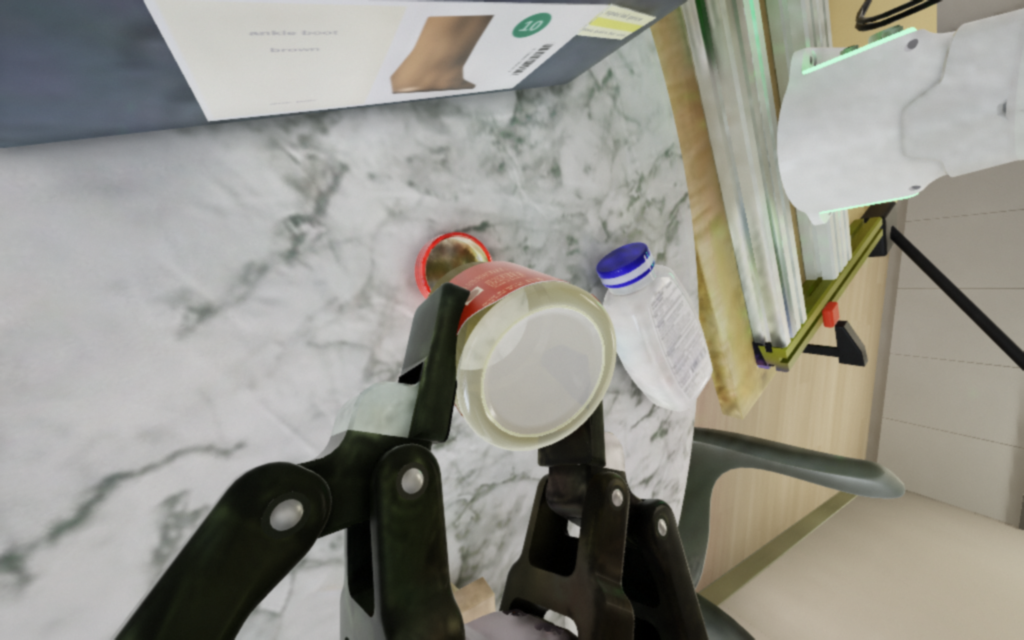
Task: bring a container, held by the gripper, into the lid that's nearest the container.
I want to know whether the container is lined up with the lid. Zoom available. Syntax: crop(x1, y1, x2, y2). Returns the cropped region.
crop(200, 110, 570, 480)
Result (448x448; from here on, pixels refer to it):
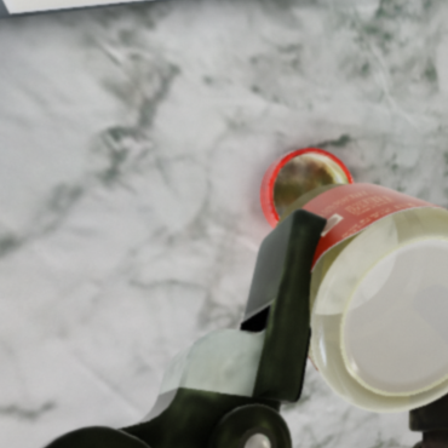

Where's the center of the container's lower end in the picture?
(337, 251)

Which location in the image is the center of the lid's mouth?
(315, 196)

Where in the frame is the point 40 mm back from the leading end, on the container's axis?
(401, 305)

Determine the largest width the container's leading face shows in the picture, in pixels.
137 px

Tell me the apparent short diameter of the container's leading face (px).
122 px

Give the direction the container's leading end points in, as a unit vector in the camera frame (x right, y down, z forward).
[-0.43, -0.29, 0.86]

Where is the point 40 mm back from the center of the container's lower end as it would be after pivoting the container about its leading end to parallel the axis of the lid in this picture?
(422, 265)

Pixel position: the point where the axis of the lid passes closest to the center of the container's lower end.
(406, 188)

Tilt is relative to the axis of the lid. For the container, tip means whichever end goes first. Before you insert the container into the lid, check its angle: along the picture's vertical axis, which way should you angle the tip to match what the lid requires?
Down

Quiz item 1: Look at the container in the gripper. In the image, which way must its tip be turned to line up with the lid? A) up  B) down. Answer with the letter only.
B

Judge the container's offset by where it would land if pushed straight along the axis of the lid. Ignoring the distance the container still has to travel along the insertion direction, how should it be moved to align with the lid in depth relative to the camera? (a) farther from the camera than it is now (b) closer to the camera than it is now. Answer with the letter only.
a

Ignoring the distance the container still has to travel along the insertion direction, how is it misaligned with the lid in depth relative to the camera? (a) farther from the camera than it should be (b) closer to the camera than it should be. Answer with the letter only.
b

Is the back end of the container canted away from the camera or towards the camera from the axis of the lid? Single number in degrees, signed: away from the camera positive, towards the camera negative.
-6

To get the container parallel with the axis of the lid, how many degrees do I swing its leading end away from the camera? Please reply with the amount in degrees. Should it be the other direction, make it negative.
-6
